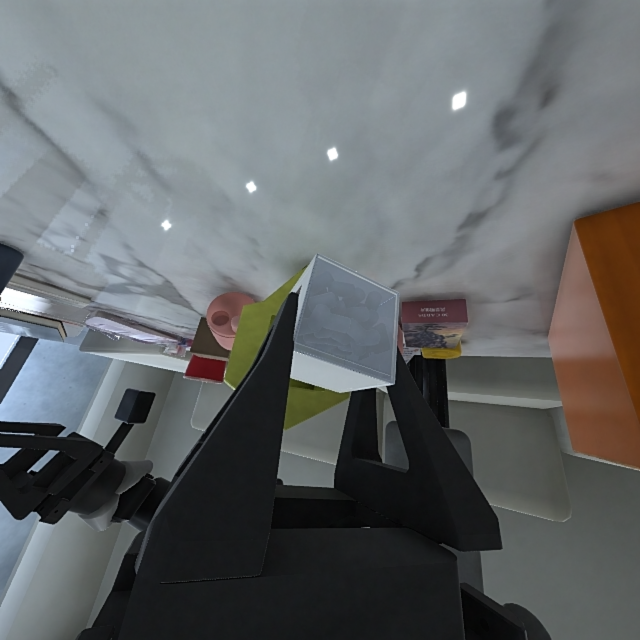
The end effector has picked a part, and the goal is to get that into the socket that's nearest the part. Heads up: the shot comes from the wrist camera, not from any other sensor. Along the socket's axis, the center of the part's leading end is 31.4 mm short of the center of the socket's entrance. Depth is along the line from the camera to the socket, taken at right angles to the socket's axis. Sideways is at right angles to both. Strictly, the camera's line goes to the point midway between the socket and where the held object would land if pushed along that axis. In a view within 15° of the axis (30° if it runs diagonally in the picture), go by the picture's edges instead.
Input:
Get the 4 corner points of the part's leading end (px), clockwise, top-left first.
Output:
[286, 296], [351, 323], [340, 393], [263, 370]

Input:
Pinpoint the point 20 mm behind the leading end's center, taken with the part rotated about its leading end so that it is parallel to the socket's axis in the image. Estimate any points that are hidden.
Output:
[326, 335]

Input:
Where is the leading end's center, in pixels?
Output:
[312, 343]

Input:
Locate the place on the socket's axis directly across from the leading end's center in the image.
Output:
[313, 343]

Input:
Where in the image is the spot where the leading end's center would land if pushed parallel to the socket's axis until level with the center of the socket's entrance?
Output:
[297, 353]

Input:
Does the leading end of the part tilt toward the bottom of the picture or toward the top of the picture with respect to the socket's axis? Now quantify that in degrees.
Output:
1 degree down

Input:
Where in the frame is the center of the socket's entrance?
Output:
[297, 352]

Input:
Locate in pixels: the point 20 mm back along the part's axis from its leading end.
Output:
[328, 333]

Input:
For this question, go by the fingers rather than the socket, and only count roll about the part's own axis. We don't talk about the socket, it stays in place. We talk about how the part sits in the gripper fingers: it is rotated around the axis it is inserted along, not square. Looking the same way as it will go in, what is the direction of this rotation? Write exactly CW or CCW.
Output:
CW

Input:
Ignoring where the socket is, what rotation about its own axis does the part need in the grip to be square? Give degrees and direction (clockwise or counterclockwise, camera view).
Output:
4° counterclockwise

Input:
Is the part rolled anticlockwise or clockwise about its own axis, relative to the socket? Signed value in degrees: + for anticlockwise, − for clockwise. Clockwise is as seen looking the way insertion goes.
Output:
-6

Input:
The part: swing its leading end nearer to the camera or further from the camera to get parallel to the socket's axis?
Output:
further

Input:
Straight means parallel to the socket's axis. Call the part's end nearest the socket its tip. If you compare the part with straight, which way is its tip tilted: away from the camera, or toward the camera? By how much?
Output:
Toward the camera, 5 degrees
